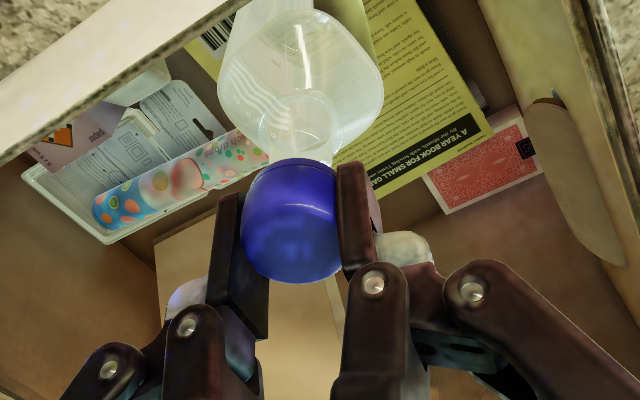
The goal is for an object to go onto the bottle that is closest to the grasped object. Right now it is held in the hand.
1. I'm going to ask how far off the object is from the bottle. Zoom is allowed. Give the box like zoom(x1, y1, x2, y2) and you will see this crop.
zoom(190, 20, 460, 290)
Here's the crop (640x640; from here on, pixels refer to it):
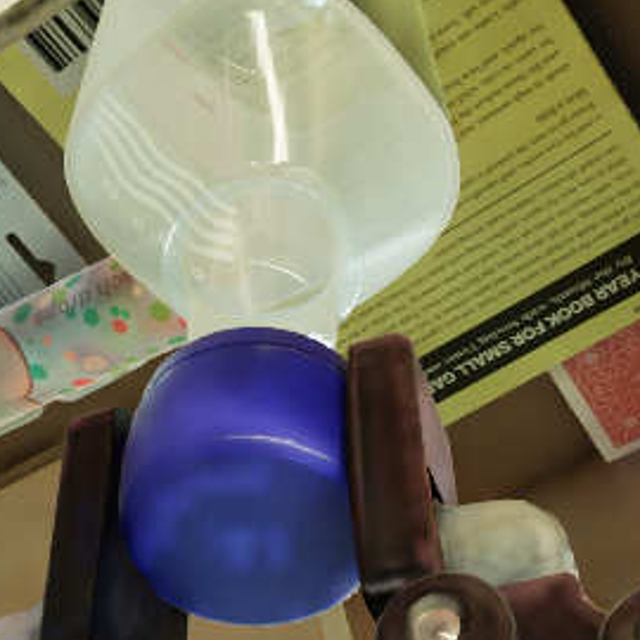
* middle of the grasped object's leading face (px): (258, 419)
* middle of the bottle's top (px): (262, 337)
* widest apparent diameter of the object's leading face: 235 px
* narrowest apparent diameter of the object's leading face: 183 px
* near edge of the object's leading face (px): (259, 321)
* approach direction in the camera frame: [-0.02, -0.64, 0.77]
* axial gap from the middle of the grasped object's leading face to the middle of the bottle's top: 36.2 mm
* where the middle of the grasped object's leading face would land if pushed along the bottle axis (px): (261, 260)
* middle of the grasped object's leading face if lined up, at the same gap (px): (260, 500)
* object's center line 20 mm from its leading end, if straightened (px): (256, 535)
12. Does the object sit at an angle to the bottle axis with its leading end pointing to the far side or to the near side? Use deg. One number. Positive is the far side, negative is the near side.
+1
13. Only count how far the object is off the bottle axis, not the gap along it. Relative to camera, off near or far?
Near
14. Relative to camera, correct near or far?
Far
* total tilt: 2 degrees
